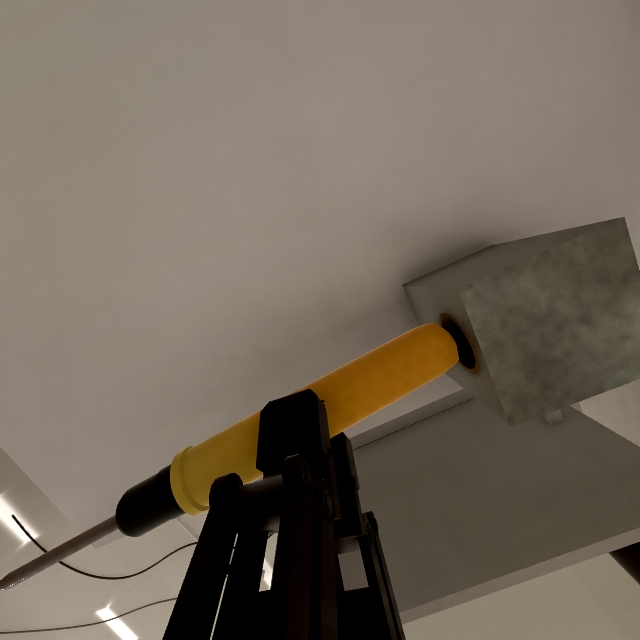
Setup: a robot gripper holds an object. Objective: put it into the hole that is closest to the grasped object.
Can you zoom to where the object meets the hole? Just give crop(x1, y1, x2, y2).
crop(270, 220, 480, 430)
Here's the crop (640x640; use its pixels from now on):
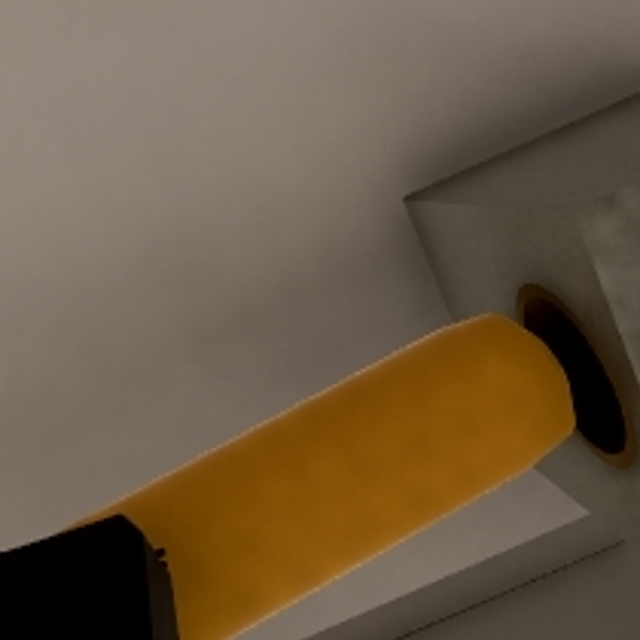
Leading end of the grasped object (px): (538,366)
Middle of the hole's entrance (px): (570,374)
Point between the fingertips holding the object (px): (121,582)
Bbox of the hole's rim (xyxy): [523, 296, 625, 454]
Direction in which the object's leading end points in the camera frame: [0.88, -0.47, 0.04]
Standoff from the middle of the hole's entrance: 3.3 mm
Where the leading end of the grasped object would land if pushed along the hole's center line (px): (566,354)
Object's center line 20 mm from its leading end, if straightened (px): (375,434)
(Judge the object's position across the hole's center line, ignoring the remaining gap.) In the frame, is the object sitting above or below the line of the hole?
Above
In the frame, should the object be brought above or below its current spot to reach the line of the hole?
Below
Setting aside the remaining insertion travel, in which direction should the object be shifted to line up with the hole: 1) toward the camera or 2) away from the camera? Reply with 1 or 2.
2
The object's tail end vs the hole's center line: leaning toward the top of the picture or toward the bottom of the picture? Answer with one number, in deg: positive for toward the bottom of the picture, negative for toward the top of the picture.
6
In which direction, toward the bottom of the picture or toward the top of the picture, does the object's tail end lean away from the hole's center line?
Down
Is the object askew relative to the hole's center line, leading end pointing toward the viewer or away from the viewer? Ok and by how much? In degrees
6° away
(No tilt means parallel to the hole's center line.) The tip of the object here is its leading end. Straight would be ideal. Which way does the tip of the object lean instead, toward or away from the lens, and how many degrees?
Away from the lens, 6°
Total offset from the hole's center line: 3.0 mm
